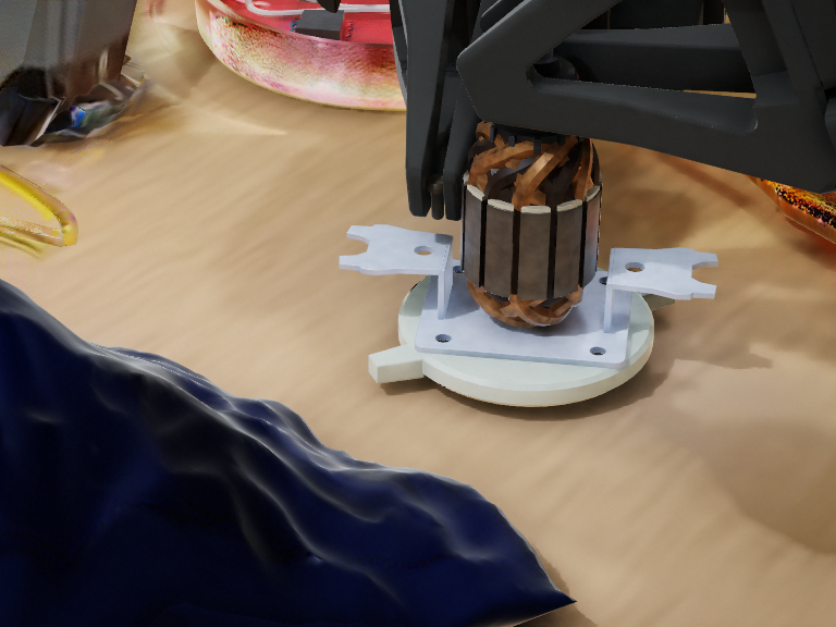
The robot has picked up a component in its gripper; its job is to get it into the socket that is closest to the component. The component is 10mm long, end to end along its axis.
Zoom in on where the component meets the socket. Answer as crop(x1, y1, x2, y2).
crop(380, 160, 500, 280)
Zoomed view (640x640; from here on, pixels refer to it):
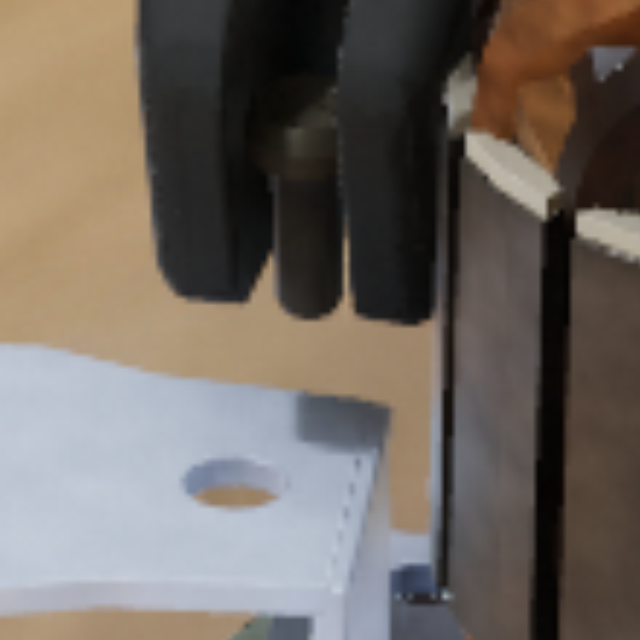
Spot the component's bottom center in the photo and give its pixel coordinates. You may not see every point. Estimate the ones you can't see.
(309, 304)
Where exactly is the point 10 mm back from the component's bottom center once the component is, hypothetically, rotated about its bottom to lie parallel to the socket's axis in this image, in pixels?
(314, 86)
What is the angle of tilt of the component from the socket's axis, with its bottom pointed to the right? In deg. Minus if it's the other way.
1.8
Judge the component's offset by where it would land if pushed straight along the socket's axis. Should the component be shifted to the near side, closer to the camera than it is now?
Yes
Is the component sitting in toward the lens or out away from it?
out
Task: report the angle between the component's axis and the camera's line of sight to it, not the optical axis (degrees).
54.8°
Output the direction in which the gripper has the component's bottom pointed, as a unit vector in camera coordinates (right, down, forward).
[0.02, 0.79, 0.61]
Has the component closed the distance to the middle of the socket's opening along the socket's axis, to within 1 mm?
No
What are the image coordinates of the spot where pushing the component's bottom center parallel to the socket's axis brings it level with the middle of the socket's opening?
(306, 469)
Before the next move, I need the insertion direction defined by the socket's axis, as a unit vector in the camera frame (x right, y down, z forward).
[-0.01, 0.85, 0.53]
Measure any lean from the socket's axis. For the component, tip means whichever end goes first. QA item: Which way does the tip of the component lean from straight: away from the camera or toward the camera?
The tip leans 5.4° away from the camera.
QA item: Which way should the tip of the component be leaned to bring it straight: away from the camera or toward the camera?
The tip should be leaned 5.4° toward the camera.
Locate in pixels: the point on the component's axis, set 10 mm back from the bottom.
(306, 98)
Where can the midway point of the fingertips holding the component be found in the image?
(285, 204)
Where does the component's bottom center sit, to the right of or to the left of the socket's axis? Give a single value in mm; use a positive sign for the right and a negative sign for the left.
2.9
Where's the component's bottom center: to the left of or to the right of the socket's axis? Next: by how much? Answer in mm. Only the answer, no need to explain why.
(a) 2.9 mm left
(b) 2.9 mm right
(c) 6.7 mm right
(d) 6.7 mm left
b
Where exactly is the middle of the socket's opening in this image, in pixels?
(235, 482)
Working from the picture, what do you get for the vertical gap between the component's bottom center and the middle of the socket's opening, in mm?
7.7 mm
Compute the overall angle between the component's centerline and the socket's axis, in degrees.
5.7°
